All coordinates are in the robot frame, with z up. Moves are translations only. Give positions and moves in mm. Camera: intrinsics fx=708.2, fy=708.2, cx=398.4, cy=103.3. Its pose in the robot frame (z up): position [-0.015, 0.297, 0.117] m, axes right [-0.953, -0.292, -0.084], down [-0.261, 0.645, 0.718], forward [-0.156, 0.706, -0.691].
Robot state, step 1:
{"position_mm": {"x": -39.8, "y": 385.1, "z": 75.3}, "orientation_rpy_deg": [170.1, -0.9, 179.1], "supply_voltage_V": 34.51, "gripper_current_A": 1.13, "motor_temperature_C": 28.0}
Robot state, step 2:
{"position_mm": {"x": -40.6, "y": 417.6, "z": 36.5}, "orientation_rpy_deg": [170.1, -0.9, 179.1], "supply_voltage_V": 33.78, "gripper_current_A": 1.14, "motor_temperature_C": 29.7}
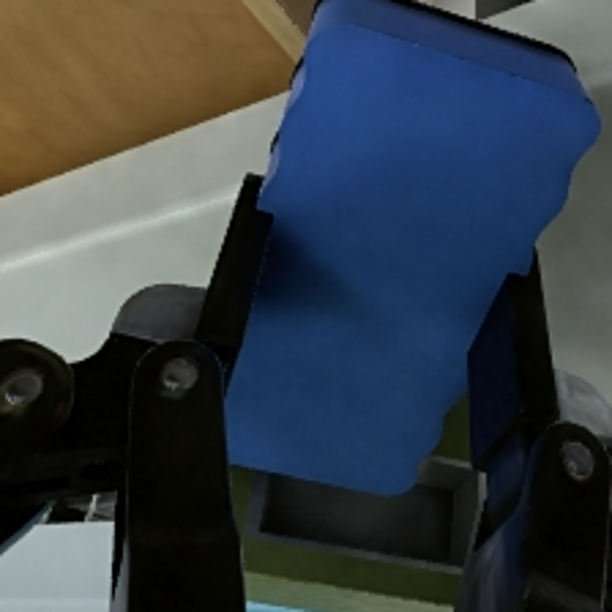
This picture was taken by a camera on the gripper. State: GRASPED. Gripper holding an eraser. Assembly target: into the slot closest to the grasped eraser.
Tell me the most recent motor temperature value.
29.7 C
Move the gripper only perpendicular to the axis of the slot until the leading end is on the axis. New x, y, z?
{"x": -61.7, "y": 417.6, "z": 44.4}
